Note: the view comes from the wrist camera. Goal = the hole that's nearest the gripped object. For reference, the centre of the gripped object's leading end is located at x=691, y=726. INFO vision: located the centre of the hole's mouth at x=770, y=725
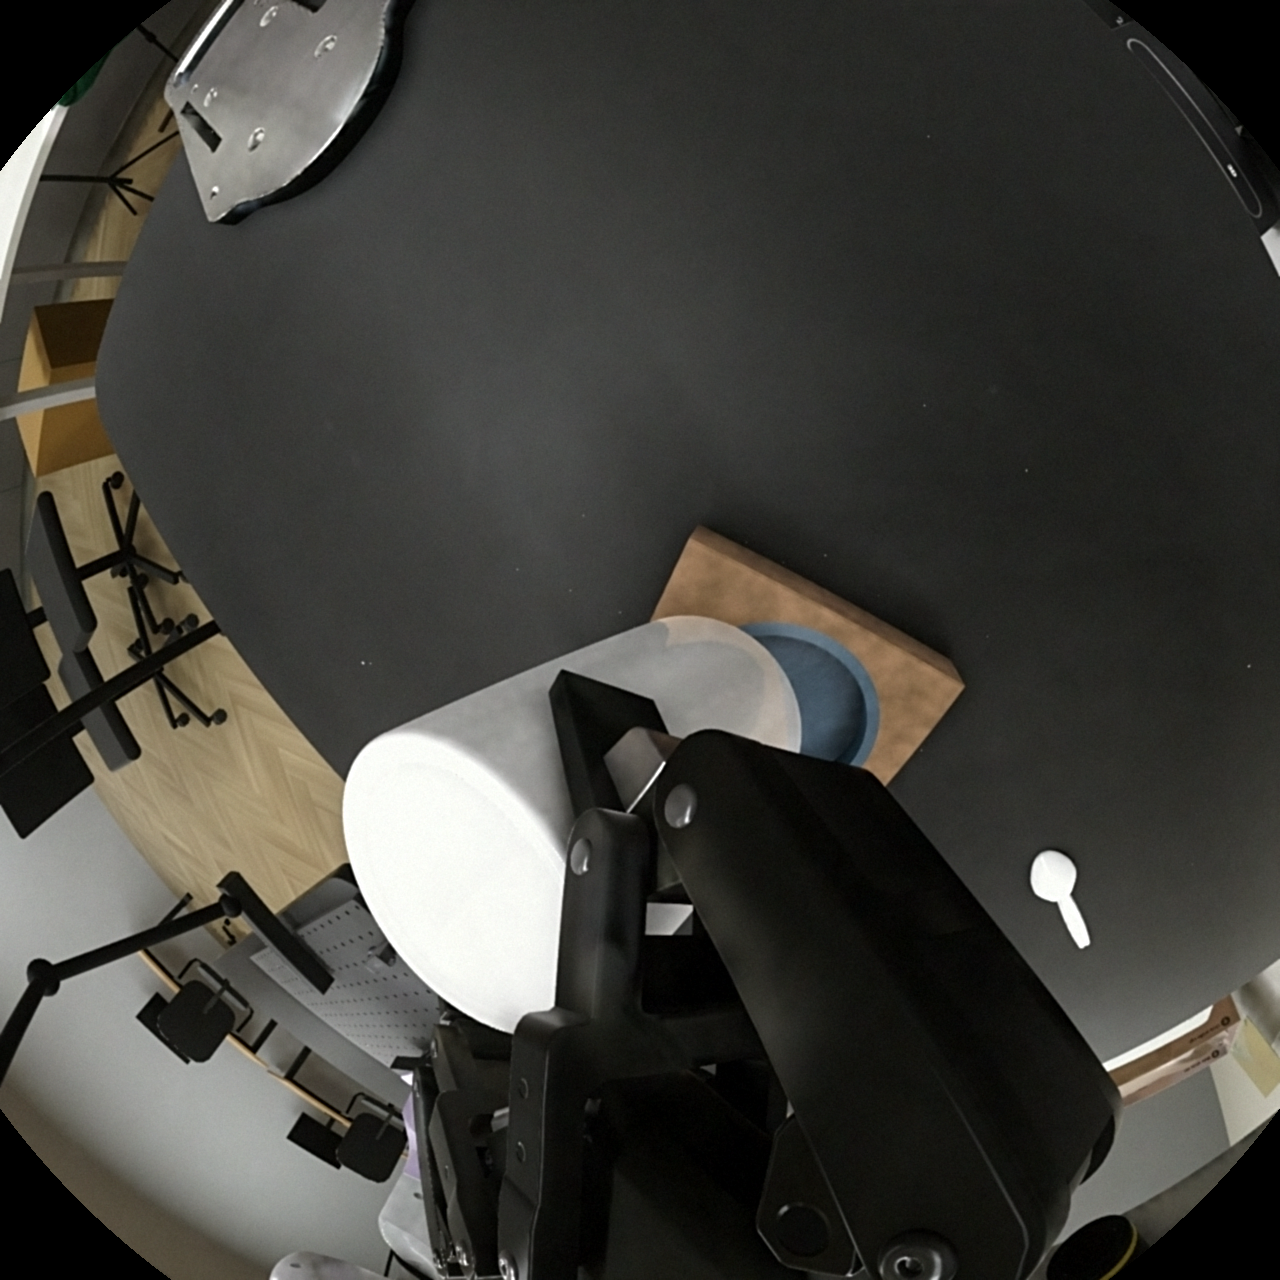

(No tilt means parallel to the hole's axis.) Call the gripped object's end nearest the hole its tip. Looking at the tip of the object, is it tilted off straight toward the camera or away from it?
Away
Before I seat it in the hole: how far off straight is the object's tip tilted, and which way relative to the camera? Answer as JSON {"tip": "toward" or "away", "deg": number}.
{"tip": "away", "deg": 14}
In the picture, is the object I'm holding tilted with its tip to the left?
No
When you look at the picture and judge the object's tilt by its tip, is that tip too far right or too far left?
The tip is too far right.
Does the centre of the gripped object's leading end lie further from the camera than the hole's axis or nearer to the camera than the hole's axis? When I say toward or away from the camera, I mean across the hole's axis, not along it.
Nearer
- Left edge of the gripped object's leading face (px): x=594, y=701
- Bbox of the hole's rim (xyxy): [674, 635, 866, 799]
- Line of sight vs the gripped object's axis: 27 deg
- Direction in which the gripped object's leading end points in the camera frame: [0.44, -0.13, 0.89]
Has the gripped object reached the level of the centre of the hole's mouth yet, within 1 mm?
No
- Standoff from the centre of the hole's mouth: 33.7 mm
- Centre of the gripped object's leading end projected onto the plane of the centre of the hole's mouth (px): x=703, y=684
